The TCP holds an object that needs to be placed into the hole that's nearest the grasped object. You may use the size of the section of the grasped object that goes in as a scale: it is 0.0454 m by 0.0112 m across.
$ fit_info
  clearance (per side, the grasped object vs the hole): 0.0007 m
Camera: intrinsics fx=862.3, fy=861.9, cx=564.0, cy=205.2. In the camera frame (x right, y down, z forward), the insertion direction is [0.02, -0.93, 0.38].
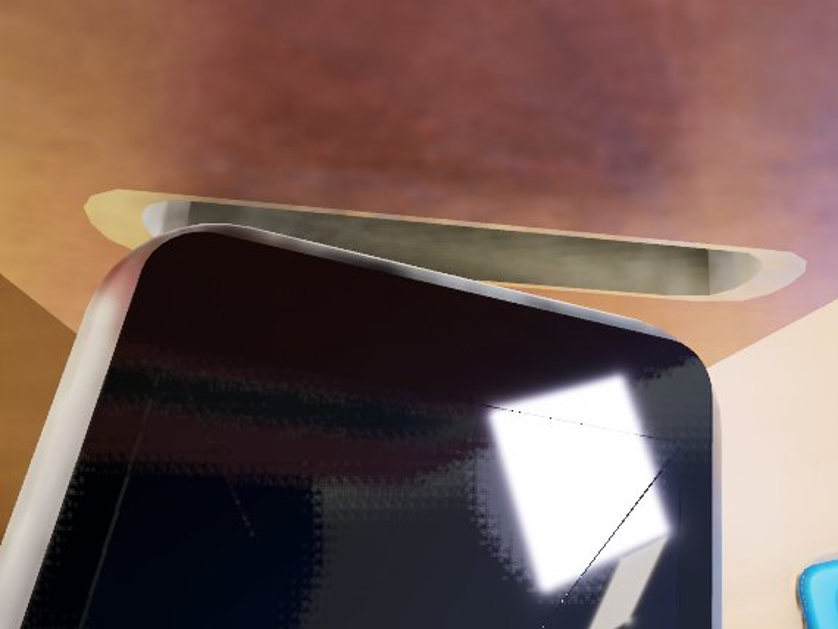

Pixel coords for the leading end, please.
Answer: x=446, y=283
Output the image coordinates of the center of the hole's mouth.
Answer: x=468, y=255
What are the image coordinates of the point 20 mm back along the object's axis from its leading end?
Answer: x=402, y=568
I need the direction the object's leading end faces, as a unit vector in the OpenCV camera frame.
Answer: [0.08, -0.88, 0.47]
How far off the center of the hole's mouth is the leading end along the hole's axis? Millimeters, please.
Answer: 2.5 mm
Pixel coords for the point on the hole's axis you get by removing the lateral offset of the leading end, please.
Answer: x=466, y=286
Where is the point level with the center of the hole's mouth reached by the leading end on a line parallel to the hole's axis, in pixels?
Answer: x=449, y=251
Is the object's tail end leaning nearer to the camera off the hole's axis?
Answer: Yes
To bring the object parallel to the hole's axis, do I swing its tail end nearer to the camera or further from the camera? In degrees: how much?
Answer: Further, 5 deg
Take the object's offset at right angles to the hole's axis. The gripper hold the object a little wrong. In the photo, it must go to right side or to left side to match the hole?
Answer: Right side
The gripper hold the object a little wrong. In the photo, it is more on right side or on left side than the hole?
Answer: Left side
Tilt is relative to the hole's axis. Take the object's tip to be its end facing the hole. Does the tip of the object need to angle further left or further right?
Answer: Further left
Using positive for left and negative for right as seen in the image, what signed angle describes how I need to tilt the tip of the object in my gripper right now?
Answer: 4°
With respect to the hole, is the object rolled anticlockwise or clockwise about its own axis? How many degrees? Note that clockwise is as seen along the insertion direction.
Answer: Clockwise, 11 deg
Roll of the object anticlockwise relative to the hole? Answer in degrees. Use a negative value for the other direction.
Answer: -11
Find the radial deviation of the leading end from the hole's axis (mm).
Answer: 1.6 mm
